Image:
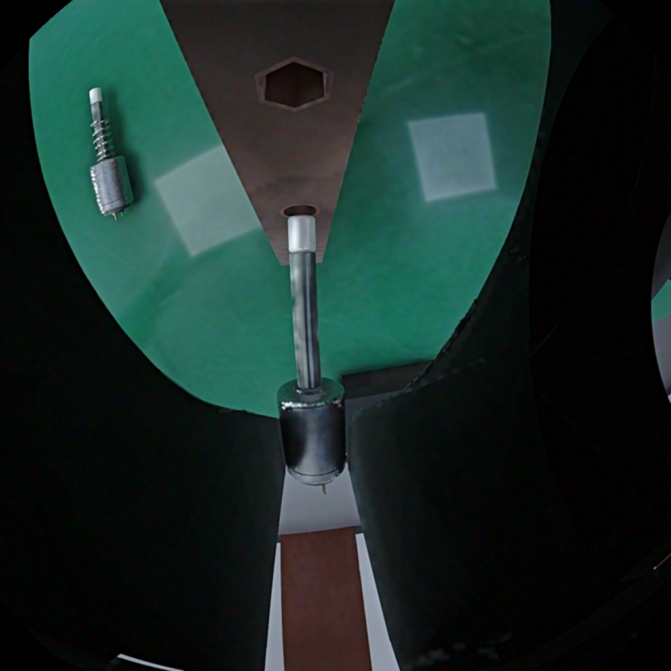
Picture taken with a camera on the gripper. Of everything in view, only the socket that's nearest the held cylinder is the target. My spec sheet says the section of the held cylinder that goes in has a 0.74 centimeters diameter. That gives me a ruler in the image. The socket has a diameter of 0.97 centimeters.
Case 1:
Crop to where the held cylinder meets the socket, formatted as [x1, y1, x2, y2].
[220, 140, 390, 310]
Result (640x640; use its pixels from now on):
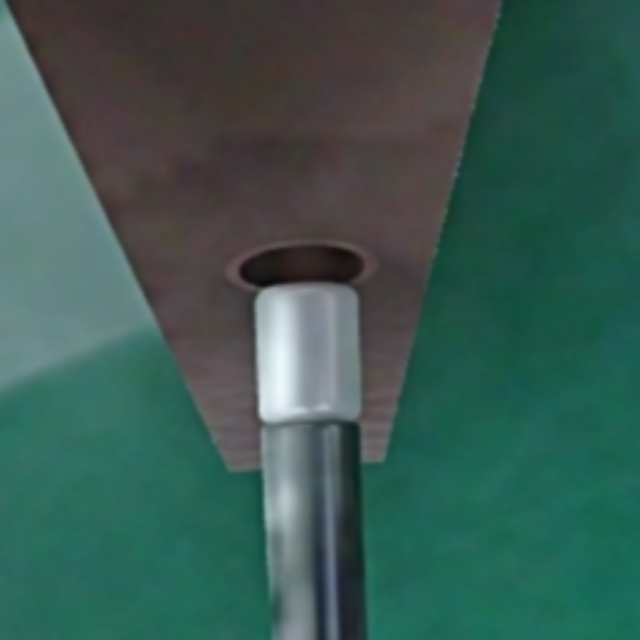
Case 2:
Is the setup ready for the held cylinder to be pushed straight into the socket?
Not yet. Tilt the held cylinder's tail end 11° nearer to the camera, pivoting on its leading end. Shift the held cylinder 3 mm further from the camera. Then guide it straight in.
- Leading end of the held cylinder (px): (306, 288)
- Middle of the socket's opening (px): (302, 269)
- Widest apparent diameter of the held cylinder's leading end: 101 px
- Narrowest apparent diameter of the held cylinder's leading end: 16 px
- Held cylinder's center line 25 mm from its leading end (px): (320, 624)
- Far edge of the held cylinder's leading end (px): (306, 295)
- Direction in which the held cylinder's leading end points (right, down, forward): [-0.03, -0.97, -0.25]
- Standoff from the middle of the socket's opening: 3 mm
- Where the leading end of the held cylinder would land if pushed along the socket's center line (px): (304, 254)
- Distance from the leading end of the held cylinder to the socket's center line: 3 mm
